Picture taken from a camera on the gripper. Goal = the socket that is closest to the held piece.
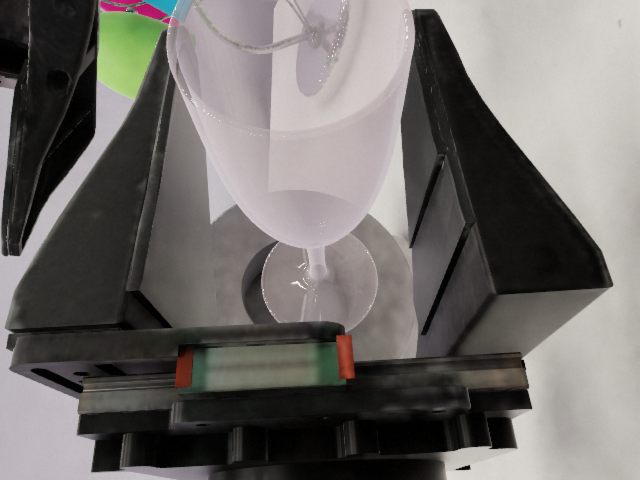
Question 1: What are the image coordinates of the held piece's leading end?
(319, 280)
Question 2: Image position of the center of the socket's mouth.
(299, 288)
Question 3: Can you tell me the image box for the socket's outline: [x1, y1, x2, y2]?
[241, 237, 357, 344]
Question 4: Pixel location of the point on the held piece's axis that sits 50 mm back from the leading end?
(316, 255)
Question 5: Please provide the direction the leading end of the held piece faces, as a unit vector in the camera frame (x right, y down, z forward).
[0.03, 0.34, 0.94]
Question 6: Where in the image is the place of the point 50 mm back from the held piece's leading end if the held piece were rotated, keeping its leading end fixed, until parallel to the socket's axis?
(328, 242)
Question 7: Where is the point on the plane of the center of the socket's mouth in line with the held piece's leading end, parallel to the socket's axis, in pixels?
(318, 286)
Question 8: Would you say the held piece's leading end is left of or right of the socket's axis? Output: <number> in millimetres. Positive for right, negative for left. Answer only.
10.9
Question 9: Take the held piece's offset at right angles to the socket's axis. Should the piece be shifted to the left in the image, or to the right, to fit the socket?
It should be shifted to the left.
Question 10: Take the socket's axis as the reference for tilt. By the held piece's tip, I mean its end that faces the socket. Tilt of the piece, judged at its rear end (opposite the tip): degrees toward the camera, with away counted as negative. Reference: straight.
10°
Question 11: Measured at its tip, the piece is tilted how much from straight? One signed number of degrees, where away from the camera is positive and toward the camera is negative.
+10°
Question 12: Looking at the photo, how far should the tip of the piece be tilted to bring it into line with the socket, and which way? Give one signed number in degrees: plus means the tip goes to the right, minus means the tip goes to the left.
-6°
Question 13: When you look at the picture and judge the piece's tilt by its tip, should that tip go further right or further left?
The tip should go further left.
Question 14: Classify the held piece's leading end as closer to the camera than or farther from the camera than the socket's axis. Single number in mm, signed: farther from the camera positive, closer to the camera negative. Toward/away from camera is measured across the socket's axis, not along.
3.5
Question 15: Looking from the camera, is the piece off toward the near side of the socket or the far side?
Far side
